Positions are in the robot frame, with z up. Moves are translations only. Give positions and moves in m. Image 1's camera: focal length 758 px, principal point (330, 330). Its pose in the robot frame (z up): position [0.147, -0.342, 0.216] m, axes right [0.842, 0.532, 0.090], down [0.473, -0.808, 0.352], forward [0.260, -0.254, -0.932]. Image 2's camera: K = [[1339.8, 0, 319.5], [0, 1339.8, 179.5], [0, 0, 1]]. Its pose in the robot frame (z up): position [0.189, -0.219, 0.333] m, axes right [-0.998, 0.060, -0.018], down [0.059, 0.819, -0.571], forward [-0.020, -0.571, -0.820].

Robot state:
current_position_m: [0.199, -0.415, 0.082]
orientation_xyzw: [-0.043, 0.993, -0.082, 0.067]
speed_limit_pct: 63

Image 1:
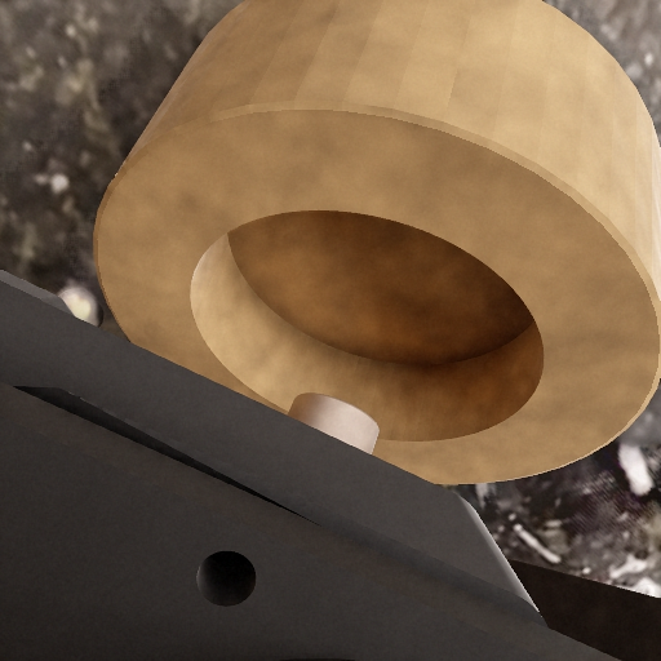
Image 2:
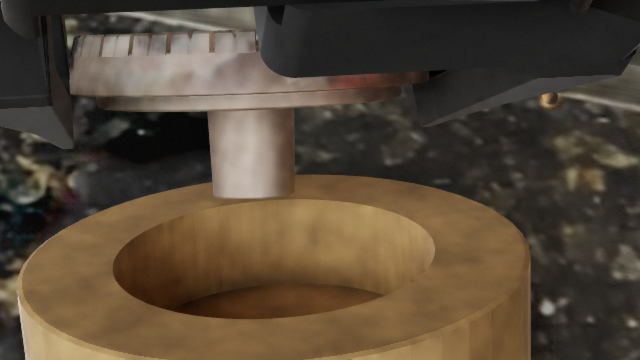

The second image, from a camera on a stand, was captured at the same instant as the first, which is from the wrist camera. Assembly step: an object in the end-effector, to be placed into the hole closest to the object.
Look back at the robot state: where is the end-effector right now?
[0.199, -0.415, 0.082]
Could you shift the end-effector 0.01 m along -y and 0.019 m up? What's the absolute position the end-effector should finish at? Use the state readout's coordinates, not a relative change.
[0.199, -0.425, 0.101]
